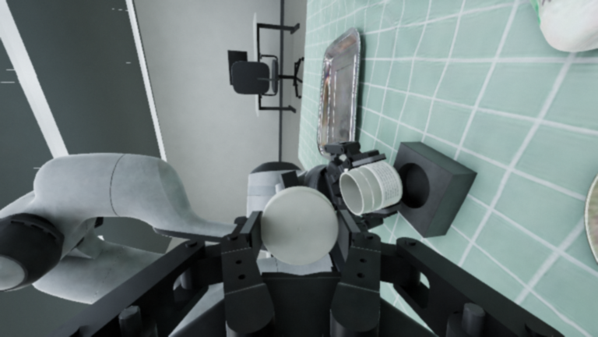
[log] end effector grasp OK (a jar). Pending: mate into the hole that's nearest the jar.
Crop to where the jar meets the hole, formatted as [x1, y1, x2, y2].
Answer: [340, 150, 470, 280]
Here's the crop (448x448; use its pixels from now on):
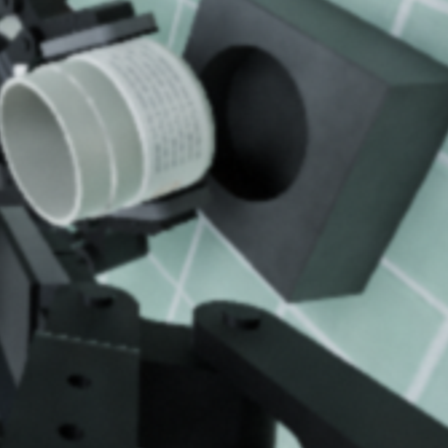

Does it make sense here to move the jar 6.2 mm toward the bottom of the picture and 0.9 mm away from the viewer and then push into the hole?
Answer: No. Swing the jar's rear end 12.7 degrees toward the top of the picture, pivoting on its leading end. Then make that move, and push it straight in.

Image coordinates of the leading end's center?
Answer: (163, 108)

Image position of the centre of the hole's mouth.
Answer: (244, 122)

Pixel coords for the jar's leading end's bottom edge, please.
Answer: (185, 180)

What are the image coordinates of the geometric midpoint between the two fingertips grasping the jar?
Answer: (150, 114)

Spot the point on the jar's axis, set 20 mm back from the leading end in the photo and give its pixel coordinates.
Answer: (109, 126)

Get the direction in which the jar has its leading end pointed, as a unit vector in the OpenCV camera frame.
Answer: [0.93, -0.26, 0.24]

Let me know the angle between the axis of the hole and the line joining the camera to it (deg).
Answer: 50.0 degrees

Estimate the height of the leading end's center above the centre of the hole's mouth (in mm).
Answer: 29.6 mm

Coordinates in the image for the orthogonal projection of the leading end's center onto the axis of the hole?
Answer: (163, 128)

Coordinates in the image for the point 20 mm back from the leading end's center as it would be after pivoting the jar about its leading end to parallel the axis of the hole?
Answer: (106, 112)
